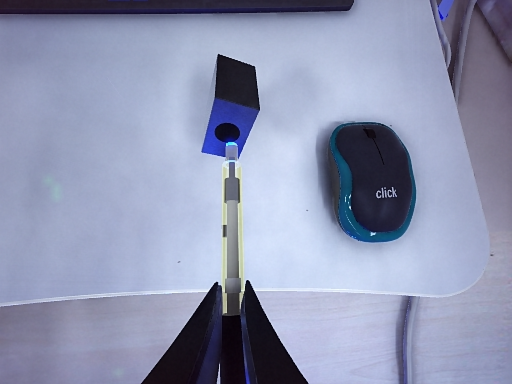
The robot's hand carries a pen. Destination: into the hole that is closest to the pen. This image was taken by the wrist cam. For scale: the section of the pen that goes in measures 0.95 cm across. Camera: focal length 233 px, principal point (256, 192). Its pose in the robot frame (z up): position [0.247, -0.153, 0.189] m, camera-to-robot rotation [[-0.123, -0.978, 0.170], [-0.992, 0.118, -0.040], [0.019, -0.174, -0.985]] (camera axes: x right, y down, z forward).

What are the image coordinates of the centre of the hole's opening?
(227, 133)
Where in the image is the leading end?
(231, 145)
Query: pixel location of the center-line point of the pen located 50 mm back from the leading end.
(232, 242)
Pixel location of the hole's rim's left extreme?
(214, 132)
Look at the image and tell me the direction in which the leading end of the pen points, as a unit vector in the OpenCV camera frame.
[-0.05, -0.93, 0.36]
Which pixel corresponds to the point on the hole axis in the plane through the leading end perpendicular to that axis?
(227, 144)
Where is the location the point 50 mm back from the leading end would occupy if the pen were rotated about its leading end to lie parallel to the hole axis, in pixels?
(231, 234)
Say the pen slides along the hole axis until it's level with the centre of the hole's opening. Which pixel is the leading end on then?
(231, 134)
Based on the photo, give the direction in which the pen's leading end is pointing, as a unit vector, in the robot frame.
[0.98, -0.08, -0.19]
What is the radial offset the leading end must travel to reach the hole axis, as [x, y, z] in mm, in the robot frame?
[0.6, 2.2, 1.0]
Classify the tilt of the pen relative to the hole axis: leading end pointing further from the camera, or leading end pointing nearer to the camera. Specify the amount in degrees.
nearer, 14°
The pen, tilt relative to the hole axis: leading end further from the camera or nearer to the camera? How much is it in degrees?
nearer, 14°
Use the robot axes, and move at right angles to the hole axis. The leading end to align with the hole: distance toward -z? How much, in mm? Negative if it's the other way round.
-1.0
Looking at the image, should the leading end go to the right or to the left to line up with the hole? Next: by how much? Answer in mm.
left, 2.3 mm
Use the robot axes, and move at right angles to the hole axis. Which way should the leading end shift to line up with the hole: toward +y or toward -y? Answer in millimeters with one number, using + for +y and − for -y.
+2.2
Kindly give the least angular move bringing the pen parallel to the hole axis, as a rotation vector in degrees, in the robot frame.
[1, 14, 1]
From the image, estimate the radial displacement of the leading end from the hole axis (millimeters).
2.5 mm
